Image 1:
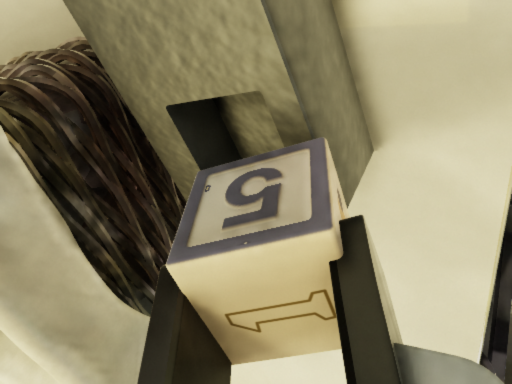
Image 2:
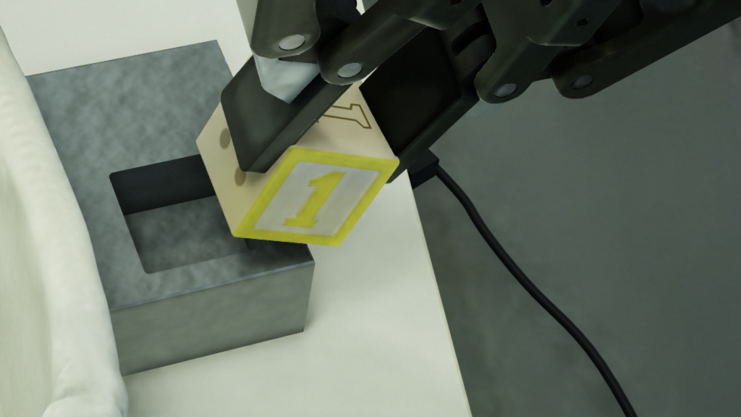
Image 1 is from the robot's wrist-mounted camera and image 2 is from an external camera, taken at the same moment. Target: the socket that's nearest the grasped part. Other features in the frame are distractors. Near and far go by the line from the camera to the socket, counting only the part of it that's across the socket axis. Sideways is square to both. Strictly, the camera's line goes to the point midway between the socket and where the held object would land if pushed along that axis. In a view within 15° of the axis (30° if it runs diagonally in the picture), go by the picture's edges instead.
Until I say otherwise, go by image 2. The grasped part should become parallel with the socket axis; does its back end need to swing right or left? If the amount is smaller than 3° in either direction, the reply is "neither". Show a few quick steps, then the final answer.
Leading end at [266, 195]
20 mm back along its center line: [306, 136]
If it were straight, that would be at [273, 140]
The difference has a component of 32.6 px right
At about 4.39 px/mm, that's 32.6 / 4.39 = 7.4 mm
Its back end leans asin(7.4 / 20) = 22° that way, so its leading end points left
Answer: left

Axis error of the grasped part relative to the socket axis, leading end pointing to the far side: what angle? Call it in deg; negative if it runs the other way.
-11

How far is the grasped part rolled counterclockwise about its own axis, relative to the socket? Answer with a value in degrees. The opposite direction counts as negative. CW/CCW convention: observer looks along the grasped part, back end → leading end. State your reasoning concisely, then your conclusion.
Across its leading end, its midline runs from [211, 188] to [319, 201]
Matched to the socket, that would run from [212, 190] to [318, 199]
So it's rolled about 2° clockwise
Answer: -2

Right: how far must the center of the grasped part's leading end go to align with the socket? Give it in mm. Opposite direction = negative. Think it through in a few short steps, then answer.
Leading end at [266, 195], socket at [188, 209]
Gap along the axis ≈ 11.1 mm
Pushed straight in, it lands at [263, 224]
Its miss has a component of 75.4 px right
Scale that way ≈ 4.18 px/mm
Offset = 75.4 / 4.18 = 18.0 mm
Answer: -18.0

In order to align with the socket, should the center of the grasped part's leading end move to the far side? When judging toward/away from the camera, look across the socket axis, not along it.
yes

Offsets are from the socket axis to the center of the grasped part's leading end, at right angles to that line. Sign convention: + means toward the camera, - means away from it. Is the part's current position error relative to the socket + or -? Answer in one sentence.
The error is +.

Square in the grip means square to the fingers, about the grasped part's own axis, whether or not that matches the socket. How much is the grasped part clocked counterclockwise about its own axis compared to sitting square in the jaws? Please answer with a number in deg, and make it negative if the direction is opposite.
-2
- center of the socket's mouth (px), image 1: [234, 151]
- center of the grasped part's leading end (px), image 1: [279, 206]
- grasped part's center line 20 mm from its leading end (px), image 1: [276, 266]
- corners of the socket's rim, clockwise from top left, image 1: [164, 105], [260, 90], [305, 196], [214, 195]
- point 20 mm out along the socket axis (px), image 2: [192, 156]
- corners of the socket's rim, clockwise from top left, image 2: [107, 173], [229, 147], [271, 245], [145, 274]
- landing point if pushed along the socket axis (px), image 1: [297, 176]

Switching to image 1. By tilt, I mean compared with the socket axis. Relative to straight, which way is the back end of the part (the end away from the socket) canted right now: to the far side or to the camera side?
Camera side

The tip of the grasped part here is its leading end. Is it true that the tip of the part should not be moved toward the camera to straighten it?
No
